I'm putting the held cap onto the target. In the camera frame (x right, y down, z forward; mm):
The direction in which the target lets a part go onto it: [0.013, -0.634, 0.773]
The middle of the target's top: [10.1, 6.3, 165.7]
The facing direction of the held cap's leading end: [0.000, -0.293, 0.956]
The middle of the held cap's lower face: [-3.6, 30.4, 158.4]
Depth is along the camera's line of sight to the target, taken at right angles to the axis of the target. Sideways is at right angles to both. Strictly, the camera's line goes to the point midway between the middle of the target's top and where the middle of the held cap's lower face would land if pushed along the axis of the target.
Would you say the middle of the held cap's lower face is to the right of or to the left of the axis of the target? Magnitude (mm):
13.6 mm left
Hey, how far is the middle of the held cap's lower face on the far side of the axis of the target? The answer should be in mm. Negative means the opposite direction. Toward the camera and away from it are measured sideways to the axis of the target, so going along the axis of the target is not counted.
+13.8
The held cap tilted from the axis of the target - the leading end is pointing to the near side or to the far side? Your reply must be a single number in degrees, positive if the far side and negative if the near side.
+22
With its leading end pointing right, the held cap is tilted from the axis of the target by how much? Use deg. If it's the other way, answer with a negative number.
-1
